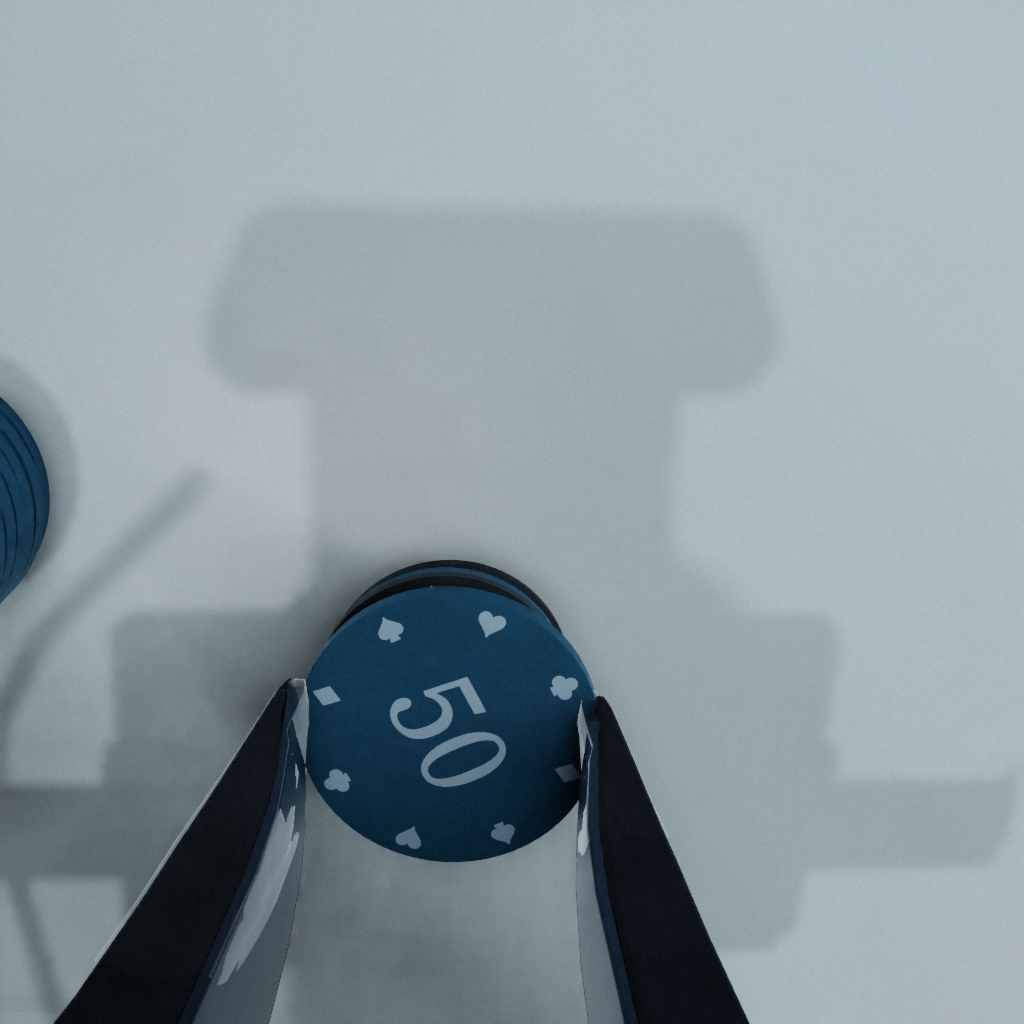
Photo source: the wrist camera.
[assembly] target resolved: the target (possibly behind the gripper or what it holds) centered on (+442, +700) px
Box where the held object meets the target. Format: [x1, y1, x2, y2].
[170, 340, 770, 940]
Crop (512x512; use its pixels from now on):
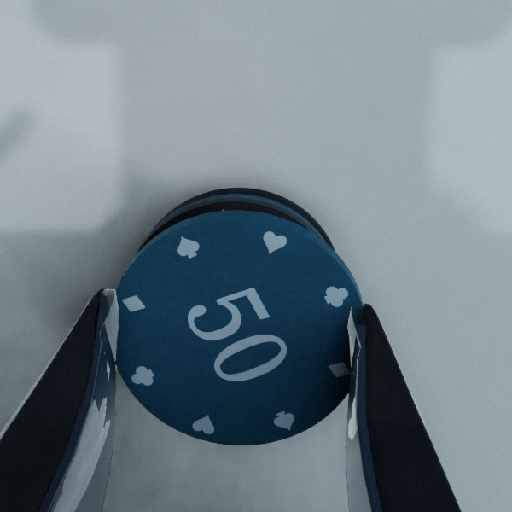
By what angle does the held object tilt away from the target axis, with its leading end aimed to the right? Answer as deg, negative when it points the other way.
5
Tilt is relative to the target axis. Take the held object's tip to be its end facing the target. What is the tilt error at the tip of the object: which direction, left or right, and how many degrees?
Right, 5°
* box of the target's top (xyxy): [121, 203, 342, 406]
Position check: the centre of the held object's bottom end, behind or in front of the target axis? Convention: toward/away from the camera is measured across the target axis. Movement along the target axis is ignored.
in front
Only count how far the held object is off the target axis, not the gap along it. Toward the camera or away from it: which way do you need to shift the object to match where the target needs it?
Away
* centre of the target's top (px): (232, 307)
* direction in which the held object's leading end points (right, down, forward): [0.02, -0.31, 0.95]
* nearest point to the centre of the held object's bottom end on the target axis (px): (232, 359)
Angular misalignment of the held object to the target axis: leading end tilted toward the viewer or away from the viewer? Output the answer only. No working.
toward
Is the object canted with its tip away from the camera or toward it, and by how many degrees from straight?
Tip toward the camera, 5°
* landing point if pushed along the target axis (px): (238, 279)
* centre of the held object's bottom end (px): (239, 326)
